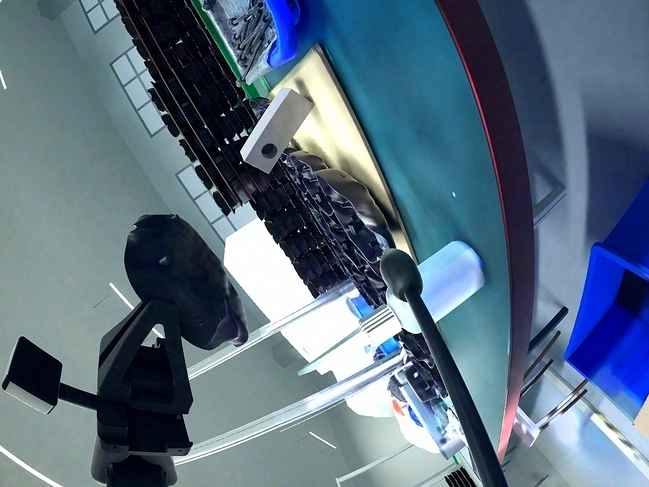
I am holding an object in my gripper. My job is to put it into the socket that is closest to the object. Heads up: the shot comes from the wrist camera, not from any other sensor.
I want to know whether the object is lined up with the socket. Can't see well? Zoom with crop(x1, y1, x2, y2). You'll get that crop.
crop(220, 0, 580, 360)
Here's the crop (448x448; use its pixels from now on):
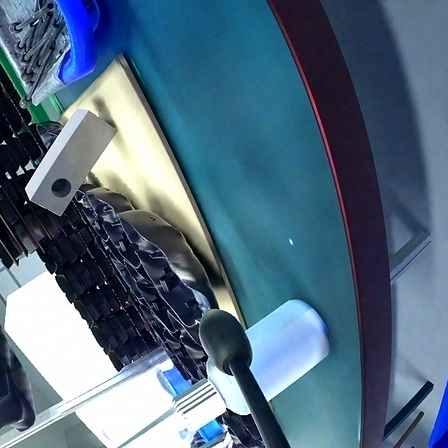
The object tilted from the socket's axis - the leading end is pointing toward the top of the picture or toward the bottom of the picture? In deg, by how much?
Down, 10°
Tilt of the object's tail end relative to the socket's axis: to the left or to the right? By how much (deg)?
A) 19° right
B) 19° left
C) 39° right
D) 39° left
B
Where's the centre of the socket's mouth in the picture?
(61, 188)
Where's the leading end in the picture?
(213, 320)
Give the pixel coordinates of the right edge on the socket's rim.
(71, 186)
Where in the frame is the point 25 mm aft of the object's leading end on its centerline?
(232, 359)
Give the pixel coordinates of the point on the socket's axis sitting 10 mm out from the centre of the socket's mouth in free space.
(64, 191)
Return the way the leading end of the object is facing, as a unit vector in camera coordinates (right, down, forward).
[-0.03, -0.42, 0.91]
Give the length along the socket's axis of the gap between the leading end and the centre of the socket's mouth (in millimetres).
182.5 mm
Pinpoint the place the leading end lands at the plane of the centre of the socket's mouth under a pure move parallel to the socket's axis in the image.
(81, 186)
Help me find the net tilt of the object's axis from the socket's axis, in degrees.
22°
